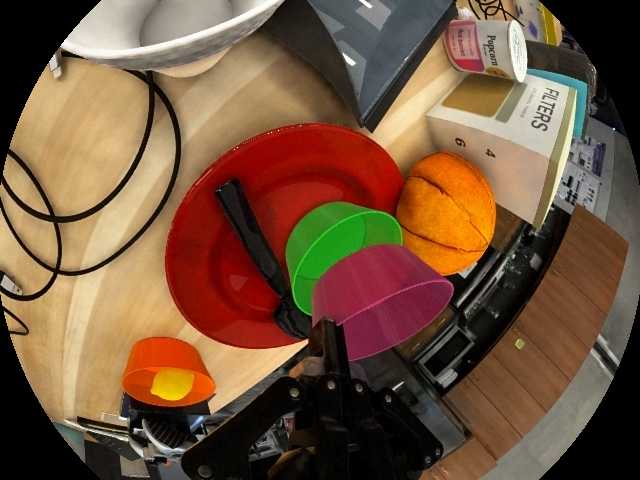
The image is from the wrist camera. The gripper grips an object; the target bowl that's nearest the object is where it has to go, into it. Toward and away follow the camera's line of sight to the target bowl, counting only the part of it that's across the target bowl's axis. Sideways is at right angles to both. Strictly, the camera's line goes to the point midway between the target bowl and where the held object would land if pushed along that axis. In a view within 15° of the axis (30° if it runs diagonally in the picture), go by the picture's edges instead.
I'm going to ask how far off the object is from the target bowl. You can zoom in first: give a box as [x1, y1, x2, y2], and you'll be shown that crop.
[250, 140, 470, 360]
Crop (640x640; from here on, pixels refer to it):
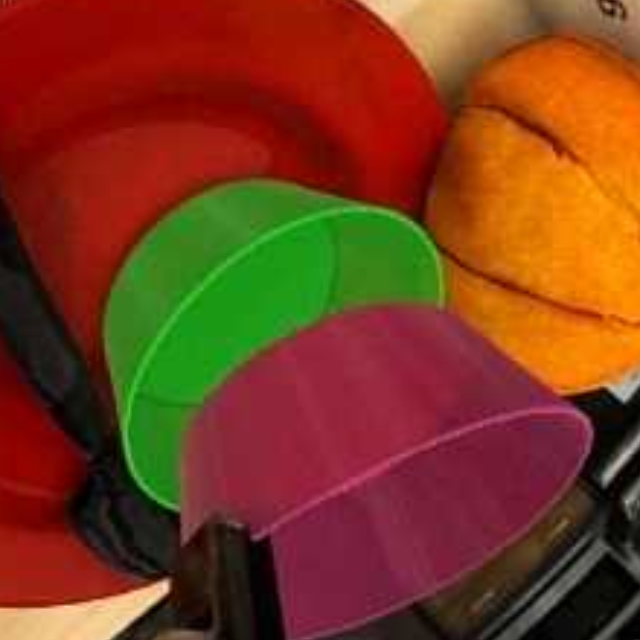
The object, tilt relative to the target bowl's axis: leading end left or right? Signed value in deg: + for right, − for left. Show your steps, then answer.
Leading end at (332, 415)
30 mm back along its center line: (374, 498)
If it were straight, that would be at (395, 482)
The difference has a component of 26.0 px left
At about 3.64 px/mm, that's 26.0 / 3.64 = 7.1 mm
Its back end leans asin(7.1 / 30) = 14° that way, so its leading end points right
Answer: 14
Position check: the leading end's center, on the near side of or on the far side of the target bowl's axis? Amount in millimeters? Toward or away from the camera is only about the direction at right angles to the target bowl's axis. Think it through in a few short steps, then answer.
Leading end at (332, 415), target bowl at (301, 381)
Gap along the axis ≈ 15.8 mm
Pushed straight in, it lands at (303, 384)
Its miss has a component of 3.4 px to the far side
Scale that way ≈ 1.79 px/mm
Offset = 3.4 / 1.79 = 1.9 mm
Answer: Far side, 1.9 mm
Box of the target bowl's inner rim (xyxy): [129, 212, 437, 511]
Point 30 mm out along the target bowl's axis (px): (360, 443)
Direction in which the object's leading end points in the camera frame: [-0.27, -0.65, 0.71]
